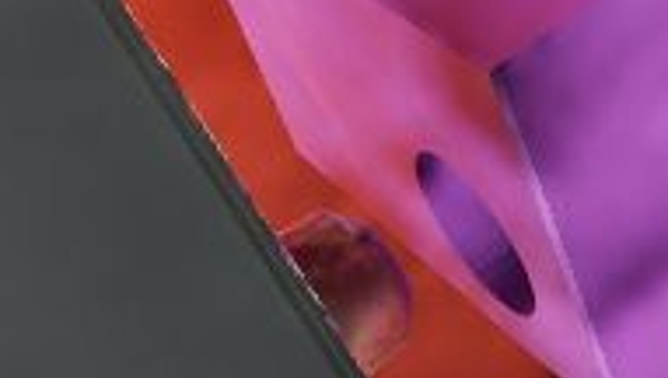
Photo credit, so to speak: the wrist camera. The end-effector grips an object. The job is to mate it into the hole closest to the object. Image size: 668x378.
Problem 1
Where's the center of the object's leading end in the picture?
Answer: (391, 257)
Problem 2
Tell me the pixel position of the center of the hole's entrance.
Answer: (473, 233)
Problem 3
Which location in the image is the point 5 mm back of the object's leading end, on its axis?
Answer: (344, 288)
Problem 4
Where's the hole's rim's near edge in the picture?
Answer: (496, 219)
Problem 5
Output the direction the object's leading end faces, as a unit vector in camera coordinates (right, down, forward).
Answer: [0.84, -0.52, 0.16]
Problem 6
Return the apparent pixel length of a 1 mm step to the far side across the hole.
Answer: 3.0
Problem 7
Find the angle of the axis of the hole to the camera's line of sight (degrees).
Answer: 74.7°
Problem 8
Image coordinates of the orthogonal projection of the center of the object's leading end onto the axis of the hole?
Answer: (402, 281)
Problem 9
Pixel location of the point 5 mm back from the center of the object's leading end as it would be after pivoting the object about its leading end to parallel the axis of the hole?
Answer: (344, 288)
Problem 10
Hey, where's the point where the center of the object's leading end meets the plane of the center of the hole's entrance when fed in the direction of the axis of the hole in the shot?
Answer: (464, 208)
